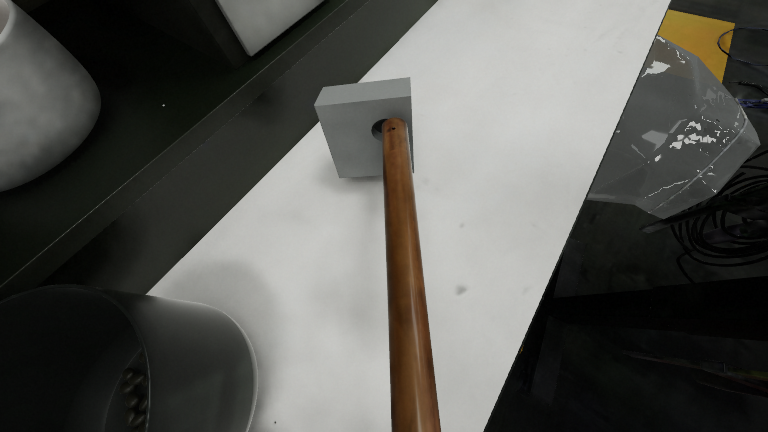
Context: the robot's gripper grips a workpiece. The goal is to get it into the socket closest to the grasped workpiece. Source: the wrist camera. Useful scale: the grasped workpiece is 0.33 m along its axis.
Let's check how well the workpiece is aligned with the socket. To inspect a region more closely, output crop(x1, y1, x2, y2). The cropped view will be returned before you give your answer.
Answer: crop(350, 70, 450, 170)
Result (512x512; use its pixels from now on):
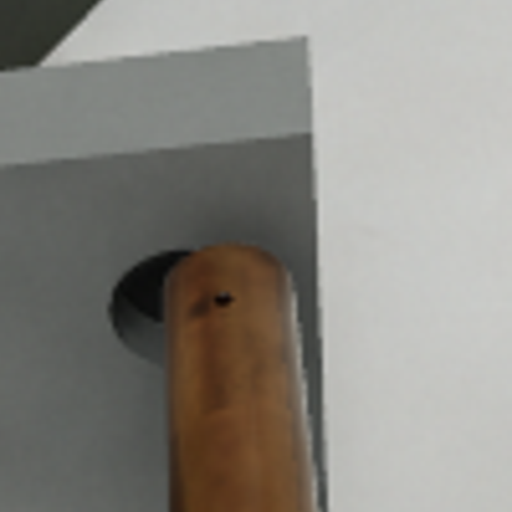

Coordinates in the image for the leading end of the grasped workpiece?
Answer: [226, 282]

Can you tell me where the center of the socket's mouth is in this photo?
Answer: [189, 312]

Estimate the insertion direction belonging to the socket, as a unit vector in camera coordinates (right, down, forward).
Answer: [0.05, -0.76, 0.64]

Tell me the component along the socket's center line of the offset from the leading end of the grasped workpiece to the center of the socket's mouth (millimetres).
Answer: 2.3 mm

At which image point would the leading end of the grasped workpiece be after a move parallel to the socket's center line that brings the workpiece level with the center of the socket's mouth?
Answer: [227, 272]

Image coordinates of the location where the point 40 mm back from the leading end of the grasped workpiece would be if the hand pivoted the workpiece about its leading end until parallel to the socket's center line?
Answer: [218, 476]

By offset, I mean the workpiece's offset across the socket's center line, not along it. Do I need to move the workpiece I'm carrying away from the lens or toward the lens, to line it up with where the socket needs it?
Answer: I need to move it away from the lens.

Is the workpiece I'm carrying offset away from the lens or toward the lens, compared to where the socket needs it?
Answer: It's offset toward the lens.

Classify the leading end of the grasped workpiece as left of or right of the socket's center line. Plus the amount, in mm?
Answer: right, 4.6 mm

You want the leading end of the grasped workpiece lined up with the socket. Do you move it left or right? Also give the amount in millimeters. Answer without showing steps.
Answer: left, 4.6 mm
